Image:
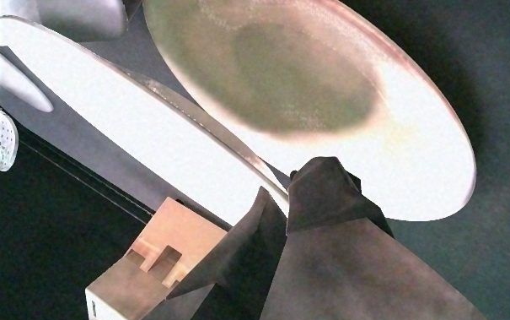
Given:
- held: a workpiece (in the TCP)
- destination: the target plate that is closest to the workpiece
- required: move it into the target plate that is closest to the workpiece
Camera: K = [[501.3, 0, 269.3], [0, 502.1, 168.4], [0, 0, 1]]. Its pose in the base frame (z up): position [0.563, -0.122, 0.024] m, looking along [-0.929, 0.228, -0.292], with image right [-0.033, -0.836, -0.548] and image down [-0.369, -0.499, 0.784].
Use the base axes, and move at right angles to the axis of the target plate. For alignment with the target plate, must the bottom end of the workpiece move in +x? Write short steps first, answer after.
Move right ≈ 16.0 mm, along [-0.33, -0.95, 0.00]
Move away from the camera ≈ 0.3 mm, along [-0.95, 0.33, 0.00]
x: 16.0 × -0.33 + 0.3 × -0.95 = -5.6 mm
Answer: No
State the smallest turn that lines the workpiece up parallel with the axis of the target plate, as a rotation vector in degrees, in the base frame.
[1, 4, 0]
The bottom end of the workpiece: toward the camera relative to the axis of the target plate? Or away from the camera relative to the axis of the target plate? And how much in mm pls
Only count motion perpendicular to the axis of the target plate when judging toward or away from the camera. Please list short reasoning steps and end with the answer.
Leading end at [198, 136], target plate at [292, 113]
Gap along the axis ≈ 20.5 mm
Pushed straight in, it lands at [244, 76]
Its miss has a component of 0.5 px toward the camera
Scale that way ≈ 1.53 px/mm
Offset = 0.5 / 1.53 = 0.3 mm
Answer: 0.3 mm toward
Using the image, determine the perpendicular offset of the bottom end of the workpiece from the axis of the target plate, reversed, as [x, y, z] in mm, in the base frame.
[-5.5, -15.0, 0.0]
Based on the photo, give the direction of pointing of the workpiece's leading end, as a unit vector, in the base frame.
[0.07, -0.01, -1.00]
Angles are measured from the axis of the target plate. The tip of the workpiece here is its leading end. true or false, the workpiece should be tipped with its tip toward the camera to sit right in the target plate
false
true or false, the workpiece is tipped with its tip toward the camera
true
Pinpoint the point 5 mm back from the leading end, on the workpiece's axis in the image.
[187, 152]
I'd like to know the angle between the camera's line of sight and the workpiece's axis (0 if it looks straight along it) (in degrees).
79
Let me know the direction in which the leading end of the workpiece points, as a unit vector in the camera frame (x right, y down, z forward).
[0.56, -0.80, 0.23]
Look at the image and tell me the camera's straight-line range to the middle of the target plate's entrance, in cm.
13.5 cm
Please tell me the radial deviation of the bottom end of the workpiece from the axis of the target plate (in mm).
16.0
